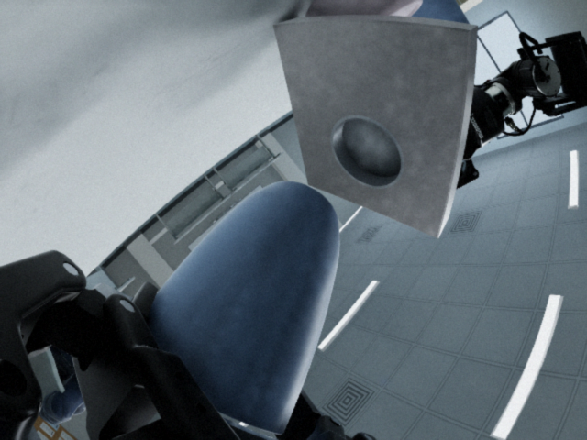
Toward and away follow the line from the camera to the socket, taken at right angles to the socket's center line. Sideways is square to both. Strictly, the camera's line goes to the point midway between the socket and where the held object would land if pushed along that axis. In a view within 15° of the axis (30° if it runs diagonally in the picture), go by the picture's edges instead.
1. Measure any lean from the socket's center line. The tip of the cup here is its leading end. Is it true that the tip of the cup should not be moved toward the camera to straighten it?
No

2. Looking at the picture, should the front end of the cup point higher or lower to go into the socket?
lower

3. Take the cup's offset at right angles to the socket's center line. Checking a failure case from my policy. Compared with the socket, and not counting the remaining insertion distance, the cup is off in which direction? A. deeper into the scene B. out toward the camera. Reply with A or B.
B

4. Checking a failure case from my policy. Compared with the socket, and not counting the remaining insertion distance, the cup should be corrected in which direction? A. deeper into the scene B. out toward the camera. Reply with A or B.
A

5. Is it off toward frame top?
Yes

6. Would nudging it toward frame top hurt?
Yes

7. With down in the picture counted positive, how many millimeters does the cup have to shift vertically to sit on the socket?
3 mm
